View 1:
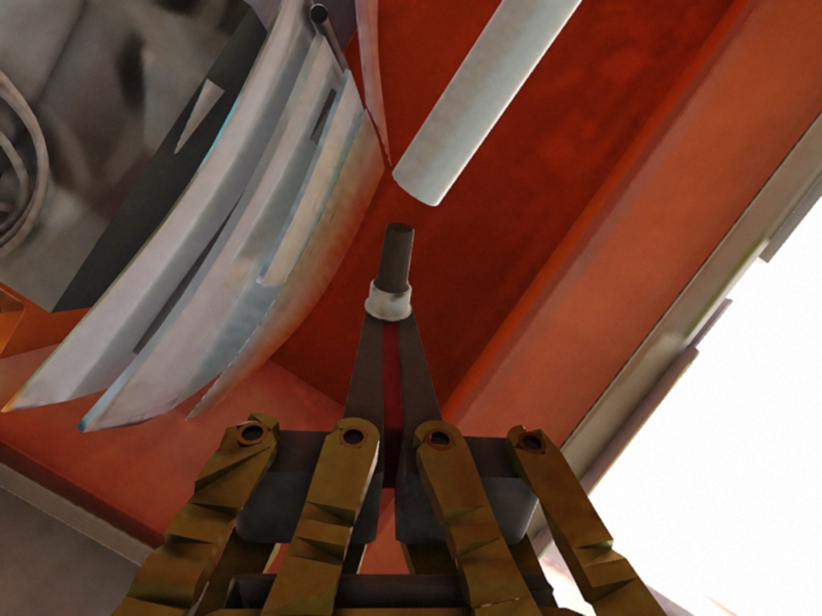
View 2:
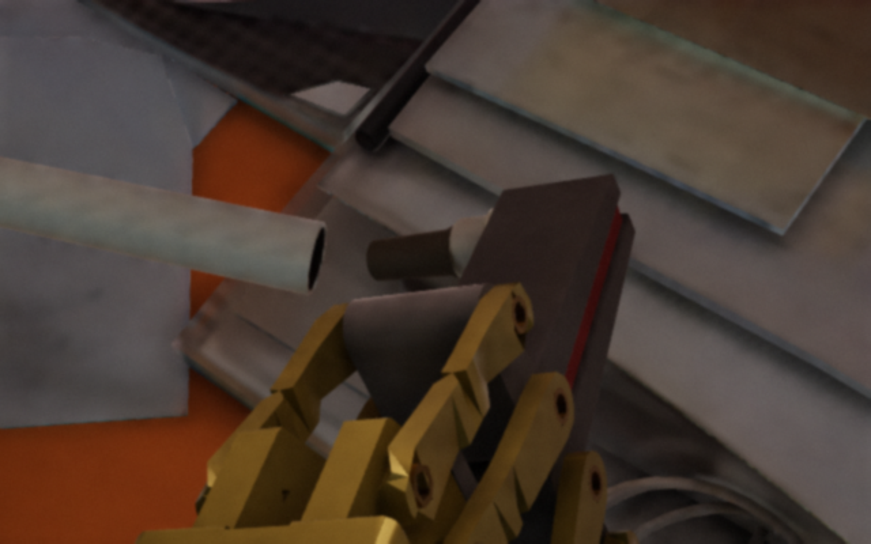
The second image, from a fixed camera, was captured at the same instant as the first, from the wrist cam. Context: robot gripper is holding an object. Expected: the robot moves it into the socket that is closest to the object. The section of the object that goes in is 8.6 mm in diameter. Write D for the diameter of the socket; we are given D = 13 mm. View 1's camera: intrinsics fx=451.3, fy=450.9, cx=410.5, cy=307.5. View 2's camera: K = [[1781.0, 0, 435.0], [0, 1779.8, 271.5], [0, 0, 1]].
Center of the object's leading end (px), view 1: (400, 227)
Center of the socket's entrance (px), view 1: (415, 188)
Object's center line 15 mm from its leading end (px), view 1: (393, 273)
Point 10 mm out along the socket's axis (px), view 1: (395, 218)
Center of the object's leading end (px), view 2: (374, 261)
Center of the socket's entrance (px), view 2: (316, 259)
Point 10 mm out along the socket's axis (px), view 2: (365, 269)
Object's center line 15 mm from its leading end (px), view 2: (443, 253)
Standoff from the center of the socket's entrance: 12 mm
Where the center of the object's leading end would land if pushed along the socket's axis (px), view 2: (317, 249)
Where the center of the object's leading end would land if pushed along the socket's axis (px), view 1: (422, 193)
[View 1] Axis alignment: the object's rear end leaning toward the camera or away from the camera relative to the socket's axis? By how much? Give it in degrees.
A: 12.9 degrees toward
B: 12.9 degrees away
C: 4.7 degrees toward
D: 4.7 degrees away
D
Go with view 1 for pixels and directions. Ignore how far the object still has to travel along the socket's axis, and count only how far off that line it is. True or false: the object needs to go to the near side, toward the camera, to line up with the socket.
True
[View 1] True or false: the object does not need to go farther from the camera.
True
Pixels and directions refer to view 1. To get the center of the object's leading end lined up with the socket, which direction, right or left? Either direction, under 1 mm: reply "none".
Left
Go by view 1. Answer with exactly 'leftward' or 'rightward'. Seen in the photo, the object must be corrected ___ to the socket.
leftward
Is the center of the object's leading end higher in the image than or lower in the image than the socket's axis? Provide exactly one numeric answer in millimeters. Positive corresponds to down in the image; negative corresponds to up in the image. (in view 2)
-2
